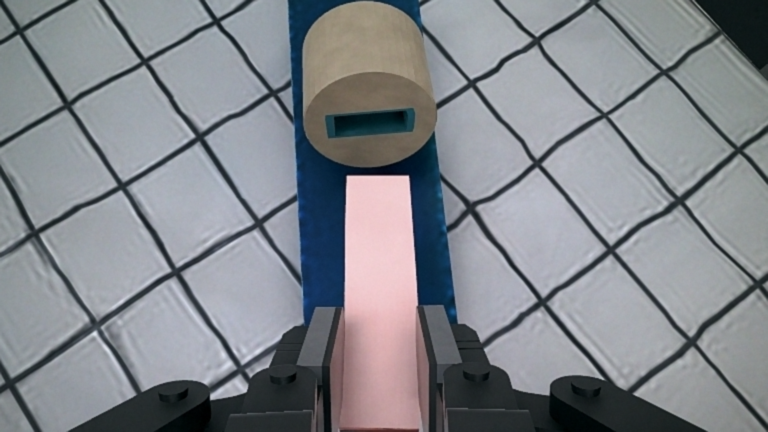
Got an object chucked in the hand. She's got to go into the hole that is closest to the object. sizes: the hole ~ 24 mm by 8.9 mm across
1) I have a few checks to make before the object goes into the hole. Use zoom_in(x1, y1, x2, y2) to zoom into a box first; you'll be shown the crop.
zoom_in(120, 12, 540, 432)
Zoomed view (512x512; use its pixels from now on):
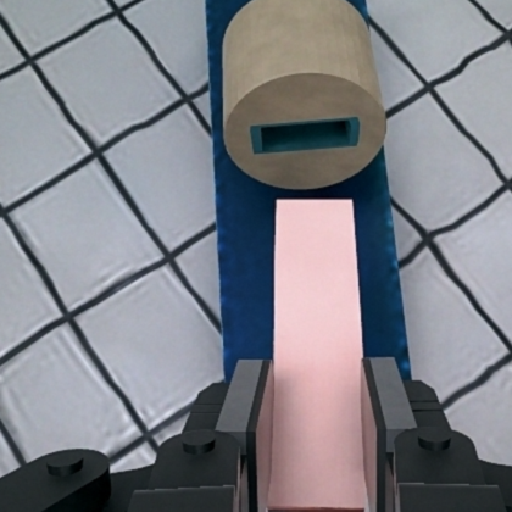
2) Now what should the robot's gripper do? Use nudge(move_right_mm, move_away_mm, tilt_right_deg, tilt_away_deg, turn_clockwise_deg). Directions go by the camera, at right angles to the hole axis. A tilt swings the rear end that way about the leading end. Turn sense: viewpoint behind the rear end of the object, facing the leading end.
nudge(-0.6, -2.3, 4, -6, -1)
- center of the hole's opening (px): [305, 136]
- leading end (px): [314, 202]
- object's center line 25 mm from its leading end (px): [315, 292]
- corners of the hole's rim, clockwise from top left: [258, 127], [350, 119], [350, 144], [261, 151]
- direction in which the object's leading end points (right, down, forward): [-0.01, -0.86, 0.51]
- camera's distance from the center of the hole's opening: 20.1 cm
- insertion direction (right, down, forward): [-0.09, -0.80, 0.60]
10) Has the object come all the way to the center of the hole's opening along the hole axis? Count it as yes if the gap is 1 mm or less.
no
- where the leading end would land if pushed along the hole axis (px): [308, 141]
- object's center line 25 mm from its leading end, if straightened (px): [323, 285]
